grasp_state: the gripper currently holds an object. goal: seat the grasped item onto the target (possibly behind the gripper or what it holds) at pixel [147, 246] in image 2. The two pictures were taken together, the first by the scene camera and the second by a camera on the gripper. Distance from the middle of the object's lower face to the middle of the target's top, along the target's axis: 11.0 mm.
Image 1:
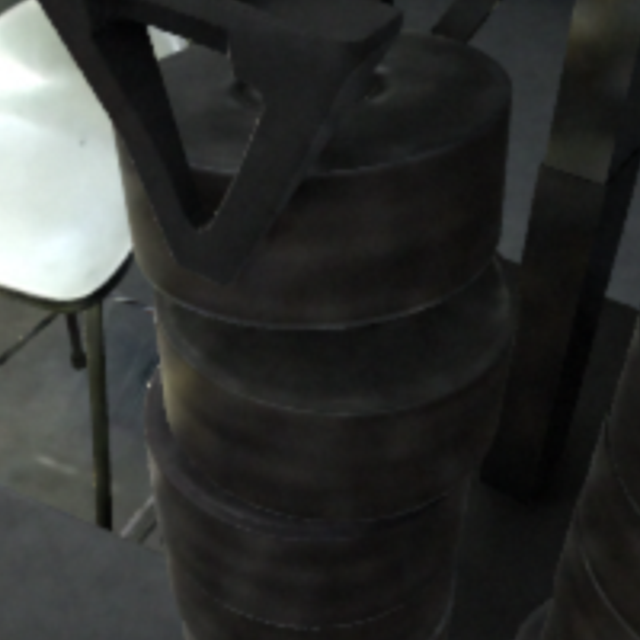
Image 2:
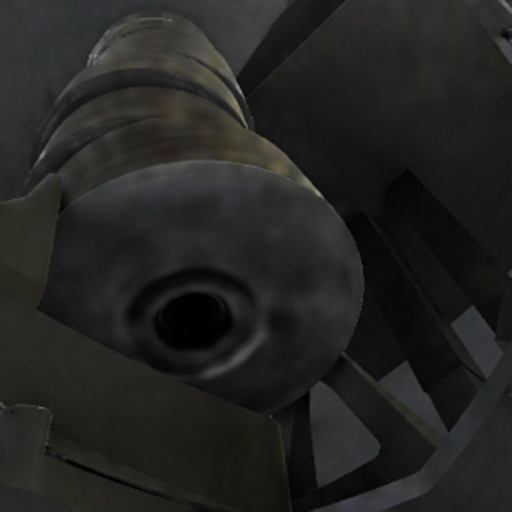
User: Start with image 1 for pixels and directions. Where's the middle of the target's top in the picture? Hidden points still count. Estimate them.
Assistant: (333, 280)

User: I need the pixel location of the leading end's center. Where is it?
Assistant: (313, 226)

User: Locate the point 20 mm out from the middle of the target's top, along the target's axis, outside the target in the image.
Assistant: (335, 219)

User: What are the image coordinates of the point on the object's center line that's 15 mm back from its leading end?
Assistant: (311, 176)

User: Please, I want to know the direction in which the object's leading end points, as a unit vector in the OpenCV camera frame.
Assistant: [0.08, 0.85, 0.53]

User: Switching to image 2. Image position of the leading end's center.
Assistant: (177, 253)

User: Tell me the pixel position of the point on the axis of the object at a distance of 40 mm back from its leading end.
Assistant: (194, 325)

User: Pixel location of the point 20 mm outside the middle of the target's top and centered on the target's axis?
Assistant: (145, 278)

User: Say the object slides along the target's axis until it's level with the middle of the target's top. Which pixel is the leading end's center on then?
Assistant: (177, 237)

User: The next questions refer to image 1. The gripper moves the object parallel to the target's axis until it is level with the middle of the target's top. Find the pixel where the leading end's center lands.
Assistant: (313, 258)

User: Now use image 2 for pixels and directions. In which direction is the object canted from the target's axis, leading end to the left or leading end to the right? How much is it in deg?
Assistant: Left, 6°

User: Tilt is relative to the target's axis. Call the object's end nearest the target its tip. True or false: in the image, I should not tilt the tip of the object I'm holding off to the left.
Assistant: True

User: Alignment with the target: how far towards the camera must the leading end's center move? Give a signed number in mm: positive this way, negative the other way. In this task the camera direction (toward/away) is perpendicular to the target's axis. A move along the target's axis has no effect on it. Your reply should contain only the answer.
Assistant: -4.2

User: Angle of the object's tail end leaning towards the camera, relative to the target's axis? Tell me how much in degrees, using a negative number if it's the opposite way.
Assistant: 2

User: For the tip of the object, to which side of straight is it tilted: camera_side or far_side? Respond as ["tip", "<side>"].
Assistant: ["tip", "far_side"]

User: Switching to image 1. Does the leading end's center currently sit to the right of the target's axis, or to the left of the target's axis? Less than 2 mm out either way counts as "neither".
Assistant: Left

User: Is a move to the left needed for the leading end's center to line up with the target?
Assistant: No
